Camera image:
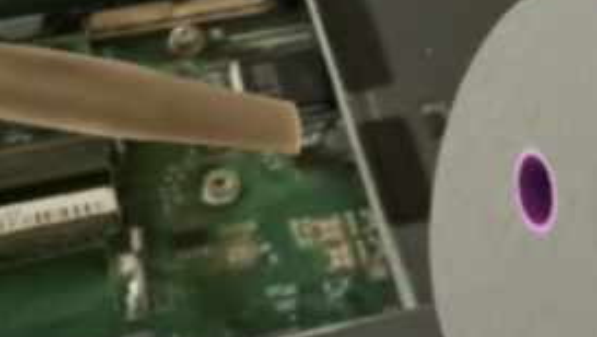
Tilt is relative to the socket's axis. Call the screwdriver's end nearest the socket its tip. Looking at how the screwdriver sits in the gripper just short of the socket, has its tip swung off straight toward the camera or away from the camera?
Its tip has swung 5° toward the camera.

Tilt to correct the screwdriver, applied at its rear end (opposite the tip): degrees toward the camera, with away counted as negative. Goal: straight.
5°

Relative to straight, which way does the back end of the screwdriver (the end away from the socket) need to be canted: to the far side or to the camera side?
Camera side

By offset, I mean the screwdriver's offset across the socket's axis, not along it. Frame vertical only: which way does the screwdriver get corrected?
Toward the bottom

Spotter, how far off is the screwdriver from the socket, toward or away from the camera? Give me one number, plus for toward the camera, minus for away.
-1.3 mm

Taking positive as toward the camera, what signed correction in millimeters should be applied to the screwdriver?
+1.3 mm

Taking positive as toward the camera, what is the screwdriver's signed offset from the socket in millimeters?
-1.3 mm
